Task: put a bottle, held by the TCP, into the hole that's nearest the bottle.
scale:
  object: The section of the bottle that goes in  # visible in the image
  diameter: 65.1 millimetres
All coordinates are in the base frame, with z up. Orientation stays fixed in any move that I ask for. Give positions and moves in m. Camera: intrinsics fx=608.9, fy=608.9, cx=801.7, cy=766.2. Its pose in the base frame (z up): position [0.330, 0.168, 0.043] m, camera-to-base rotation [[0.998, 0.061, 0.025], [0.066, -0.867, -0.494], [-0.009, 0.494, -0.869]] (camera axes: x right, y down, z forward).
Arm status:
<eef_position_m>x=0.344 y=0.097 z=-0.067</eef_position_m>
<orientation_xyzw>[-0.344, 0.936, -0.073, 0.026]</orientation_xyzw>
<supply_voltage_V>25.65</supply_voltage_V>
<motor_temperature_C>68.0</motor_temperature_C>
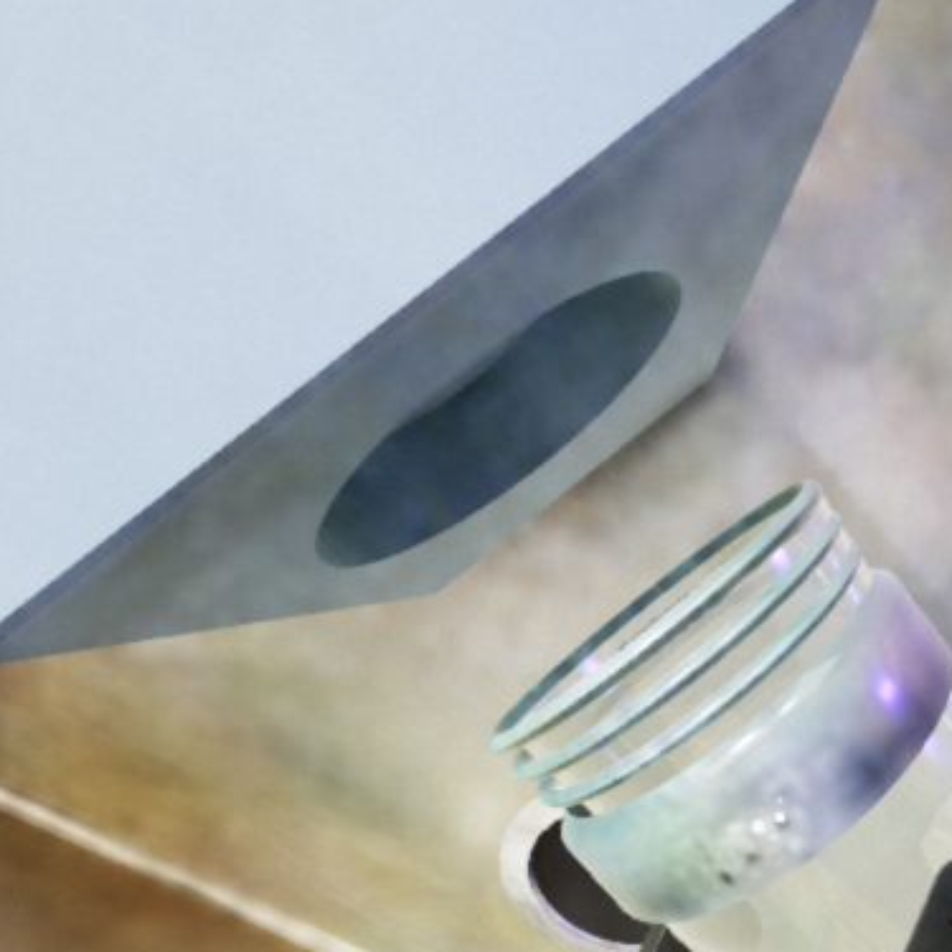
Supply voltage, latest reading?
25.65 V
